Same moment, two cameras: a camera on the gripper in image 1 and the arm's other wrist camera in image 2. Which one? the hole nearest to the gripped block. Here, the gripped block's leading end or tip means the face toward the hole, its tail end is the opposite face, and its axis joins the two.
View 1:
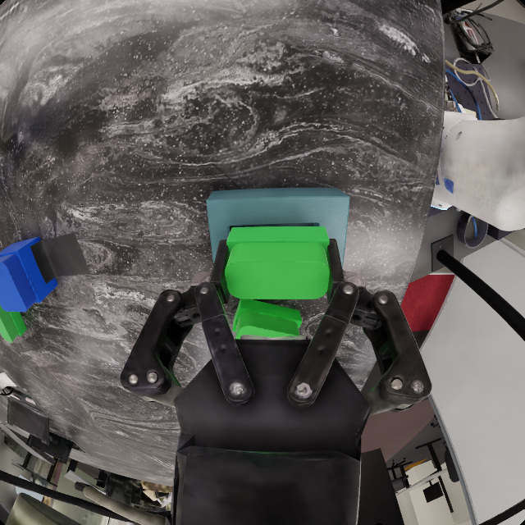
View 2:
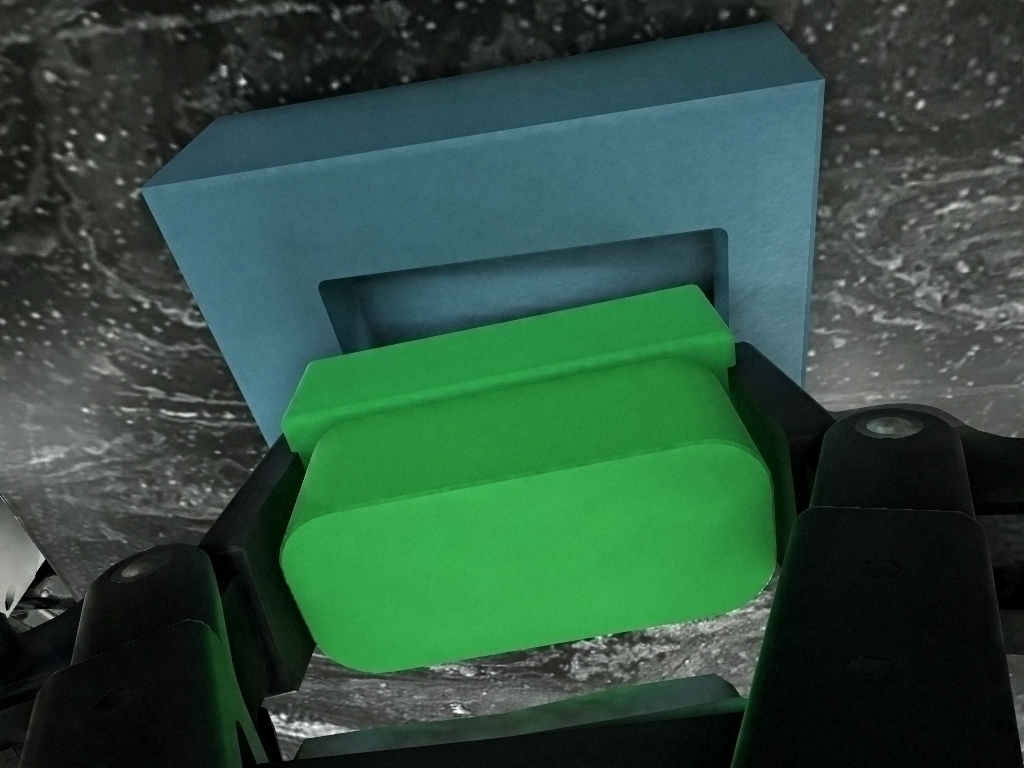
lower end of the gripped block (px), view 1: (278, 246)
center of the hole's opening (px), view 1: (274, 246)
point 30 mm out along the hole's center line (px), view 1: (277, 265)
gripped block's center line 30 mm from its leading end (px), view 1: (277, 272)
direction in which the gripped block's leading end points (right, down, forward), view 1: [0.08, -0.57, 0.82]
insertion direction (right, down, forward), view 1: [-0.04, -0.45, 0.89]
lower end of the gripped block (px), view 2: (518, 406)
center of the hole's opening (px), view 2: (530, 344)
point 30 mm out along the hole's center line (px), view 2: (522, 465)
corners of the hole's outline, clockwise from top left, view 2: (315, 281), (728, 226), (729, 403), (375, 438)
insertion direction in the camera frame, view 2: [0.06, -0.61, 0.79]
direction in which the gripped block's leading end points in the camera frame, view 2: [-0.03, -0.48, 0.87]
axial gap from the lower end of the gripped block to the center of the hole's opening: 11 mm
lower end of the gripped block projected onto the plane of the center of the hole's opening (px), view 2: (521, 367)
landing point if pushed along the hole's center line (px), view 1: (277, 240)

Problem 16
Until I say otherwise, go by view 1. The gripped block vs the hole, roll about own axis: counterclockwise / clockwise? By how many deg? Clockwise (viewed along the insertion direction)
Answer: counterclockwise, 1°

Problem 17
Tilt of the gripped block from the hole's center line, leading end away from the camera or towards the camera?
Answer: towards

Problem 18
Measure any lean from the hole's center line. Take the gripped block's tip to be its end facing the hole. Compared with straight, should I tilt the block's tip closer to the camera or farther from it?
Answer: Farther from the camera.

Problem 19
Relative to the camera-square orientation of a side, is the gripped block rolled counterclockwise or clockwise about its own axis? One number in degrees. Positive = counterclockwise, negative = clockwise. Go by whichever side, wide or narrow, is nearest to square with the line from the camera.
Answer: 3

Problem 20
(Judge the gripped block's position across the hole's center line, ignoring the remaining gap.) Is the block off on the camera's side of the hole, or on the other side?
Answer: the camera's side

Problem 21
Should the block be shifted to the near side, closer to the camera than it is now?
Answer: No

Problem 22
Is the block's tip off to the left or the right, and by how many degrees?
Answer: The right, 8°

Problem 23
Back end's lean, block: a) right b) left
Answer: b
